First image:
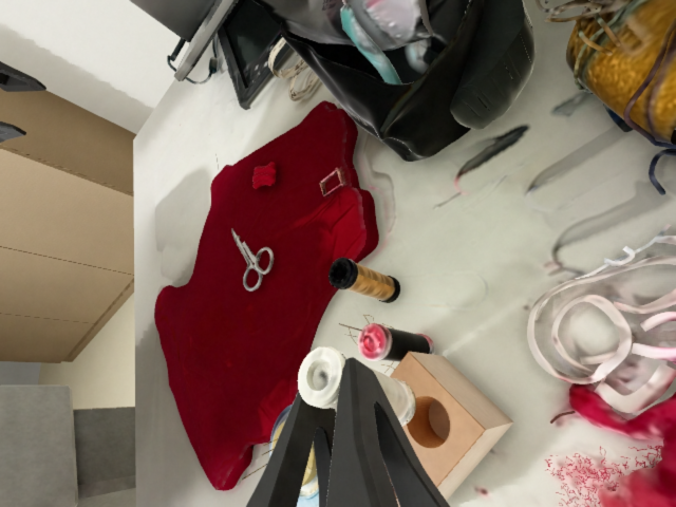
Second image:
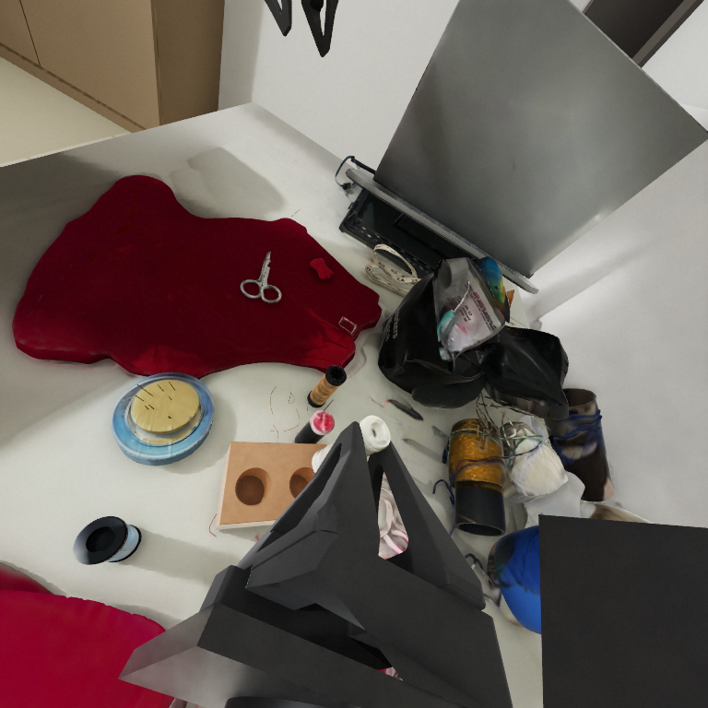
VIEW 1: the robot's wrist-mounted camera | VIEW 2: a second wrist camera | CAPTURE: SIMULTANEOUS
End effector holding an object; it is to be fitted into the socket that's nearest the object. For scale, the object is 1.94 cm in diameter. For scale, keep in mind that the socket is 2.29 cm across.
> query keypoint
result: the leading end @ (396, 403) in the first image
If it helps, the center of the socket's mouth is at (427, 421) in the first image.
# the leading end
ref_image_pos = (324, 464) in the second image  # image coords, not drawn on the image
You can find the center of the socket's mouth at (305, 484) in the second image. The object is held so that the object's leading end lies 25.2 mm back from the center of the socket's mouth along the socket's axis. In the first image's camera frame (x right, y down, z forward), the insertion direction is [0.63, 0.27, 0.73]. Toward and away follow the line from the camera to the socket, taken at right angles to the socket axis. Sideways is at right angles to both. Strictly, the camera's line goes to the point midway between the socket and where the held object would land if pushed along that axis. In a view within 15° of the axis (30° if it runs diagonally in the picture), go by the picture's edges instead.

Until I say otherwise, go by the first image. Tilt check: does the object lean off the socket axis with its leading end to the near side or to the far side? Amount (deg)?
6 deg to the far side
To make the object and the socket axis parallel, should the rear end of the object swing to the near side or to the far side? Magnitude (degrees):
6 deg to the far side
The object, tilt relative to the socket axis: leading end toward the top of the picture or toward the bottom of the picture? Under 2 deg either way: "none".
down
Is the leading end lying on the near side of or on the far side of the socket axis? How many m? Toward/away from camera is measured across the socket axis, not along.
0.0003 m to the far side
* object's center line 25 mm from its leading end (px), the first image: (367, 392)
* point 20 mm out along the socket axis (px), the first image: (406, 424)
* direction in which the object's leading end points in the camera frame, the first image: [0.56, 0.46, 0.69]
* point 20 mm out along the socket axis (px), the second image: (314, 478)
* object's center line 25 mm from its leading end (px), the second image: (345, 451)
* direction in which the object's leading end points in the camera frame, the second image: [-0.58, 0.56, 0.59]
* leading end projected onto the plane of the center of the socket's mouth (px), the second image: (312, 472)
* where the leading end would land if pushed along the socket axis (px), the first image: (422, 401)
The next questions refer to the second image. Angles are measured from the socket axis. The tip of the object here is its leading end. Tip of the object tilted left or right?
Left
